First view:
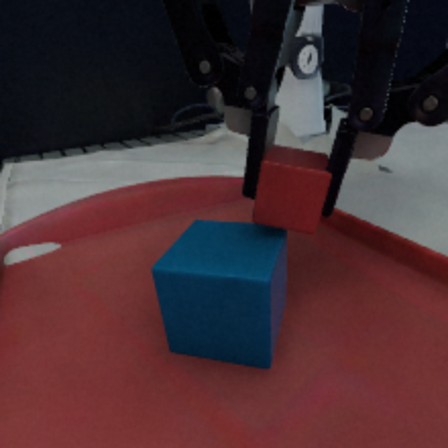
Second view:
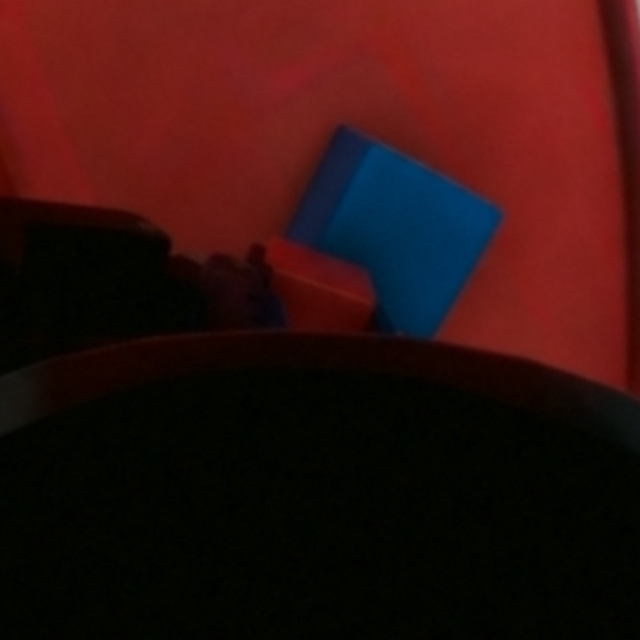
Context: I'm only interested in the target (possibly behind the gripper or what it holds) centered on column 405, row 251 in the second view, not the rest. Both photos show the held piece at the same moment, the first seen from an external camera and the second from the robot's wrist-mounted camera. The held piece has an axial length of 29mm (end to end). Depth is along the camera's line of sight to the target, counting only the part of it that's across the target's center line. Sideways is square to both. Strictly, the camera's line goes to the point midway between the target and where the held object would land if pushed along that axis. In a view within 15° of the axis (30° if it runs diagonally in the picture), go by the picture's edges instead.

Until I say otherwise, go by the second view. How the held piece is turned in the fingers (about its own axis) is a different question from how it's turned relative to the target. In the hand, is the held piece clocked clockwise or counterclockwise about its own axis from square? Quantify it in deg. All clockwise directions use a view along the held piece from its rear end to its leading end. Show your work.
Across its leading end, its midline runs from (257, 280) to (351, 313)
Square in the fingers, that would run from (259, 274) to (348, 319)
So it's rolled about 8° counterclockwise
Final answer: counterclockwise, 8°

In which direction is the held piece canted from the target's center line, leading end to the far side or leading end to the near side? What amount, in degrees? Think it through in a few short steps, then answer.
Leading end at (304, 297)
20 mm back along its center line: (301, 321)
If it were straight, that would be at (315, 328)
The difference has a component of 12.1 px to the near side
At about 3.44 px/mm, that's 12.1 / 3.44 = 3.5 mm
Its rear end leans asin(3.5 / 20) = 10° that way, so its leading end points to the far side
Final answer: far side, 10°

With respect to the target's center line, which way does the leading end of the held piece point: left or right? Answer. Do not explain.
right

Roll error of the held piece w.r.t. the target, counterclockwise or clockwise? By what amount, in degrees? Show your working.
Across its leading end, its midline runs from (257, 280) to (351, 313)
Matched to the target, that would run from (258, 276) to (349, 317)
So it's rolled about 6° counterclockwise
Final answer: counterclockwise, 6°
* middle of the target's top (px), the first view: (224, 243)
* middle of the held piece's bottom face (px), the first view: (284, 215)
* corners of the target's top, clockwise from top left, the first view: (194, 218), (287, 223), (268, 279), (149, 267)
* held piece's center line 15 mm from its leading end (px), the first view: (290, 187)
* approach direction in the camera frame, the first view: [0.06, 0.87, 0.49]
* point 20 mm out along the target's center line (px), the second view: (426, 276)
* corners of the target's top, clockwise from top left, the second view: (372, 142), (507, 214), (430, 345), (295, 293)
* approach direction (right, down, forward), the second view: [-0.18, -0.42, 0.89]
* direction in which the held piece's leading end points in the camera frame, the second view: [-0.01, -0.33, 0.94]
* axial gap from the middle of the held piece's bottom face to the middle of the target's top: 4.7 mm
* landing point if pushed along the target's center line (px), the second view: (302, 290)
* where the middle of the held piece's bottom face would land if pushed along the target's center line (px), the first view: (284, 224)
